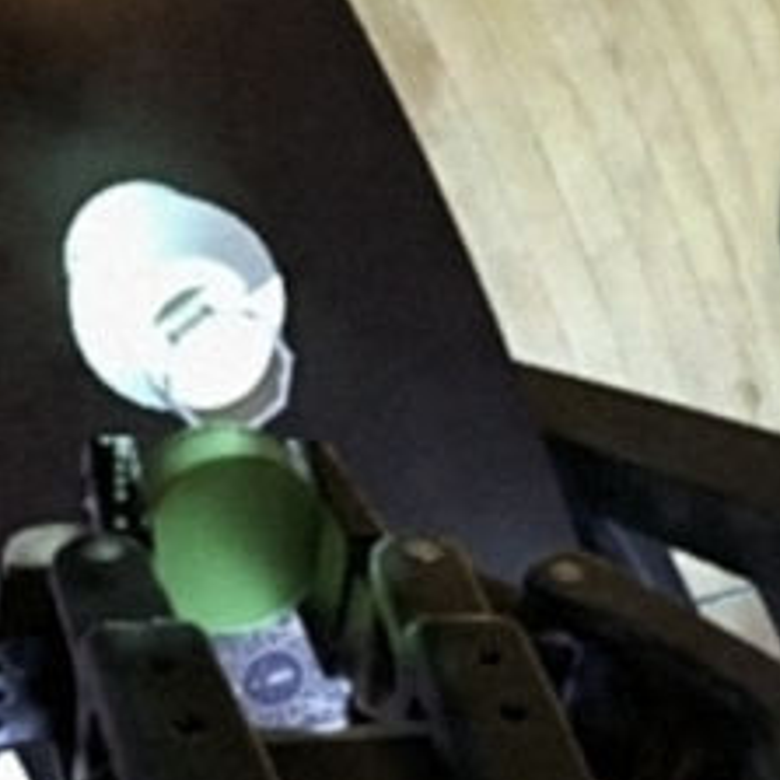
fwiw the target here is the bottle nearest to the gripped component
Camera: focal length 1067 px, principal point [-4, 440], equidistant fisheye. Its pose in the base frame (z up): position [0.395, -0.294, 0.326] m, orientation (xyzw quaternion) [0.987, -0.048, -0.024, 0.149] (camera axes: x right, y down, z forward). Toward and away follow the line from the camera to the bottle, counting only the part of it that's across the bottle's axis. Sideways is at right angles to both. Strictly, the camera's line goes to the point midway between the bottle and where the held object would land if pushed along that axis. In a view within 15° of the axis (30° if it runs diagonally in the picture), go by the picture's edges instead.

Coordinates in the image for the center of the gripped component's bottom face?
[215, 509]
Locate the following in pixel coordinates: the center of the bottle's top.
[229, 375]
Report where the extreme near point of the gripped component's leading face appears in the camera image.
[172, 434]
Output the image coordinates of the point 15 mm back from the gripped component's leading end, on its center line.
[233, 547]
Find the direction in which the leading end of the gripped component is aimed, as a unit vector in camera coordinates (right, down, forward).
[0.03, -0.29, 0.96]
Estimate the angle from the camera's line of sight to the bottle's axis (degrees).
17°
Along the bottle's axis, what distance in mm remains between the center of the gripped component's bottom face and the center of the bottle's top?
23.6 mm
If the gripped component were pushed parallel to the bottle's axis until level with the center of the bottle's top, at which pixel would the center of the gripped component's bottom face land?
[193, 459]
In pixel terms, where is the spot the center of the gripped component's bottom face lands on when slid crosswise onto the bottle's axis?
[257, 413]
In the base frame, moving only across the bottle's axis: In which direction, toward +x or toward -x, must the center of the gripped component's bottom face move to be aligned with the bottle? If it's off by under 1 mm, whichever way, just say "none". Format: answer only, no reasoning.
+x
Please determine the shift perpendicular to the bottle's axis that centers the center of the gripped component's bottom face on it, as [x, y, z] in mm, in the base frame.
[6.9, 14.5, 0.0]
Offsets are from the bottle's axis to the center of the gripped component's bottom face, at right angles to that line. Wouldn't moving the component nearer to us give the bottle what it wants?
Yes
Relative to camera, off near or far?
Far
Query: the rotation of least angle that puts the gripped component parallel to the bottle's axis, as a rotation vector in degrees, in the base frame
[0, 0, 0]
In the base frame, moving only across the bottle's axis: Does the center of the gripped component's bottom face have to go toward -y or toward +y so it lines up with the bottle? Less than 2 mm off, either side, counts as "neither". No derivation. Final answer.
+y
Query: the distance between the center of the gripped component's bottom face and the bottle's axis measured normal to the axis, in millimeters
16.0 mm
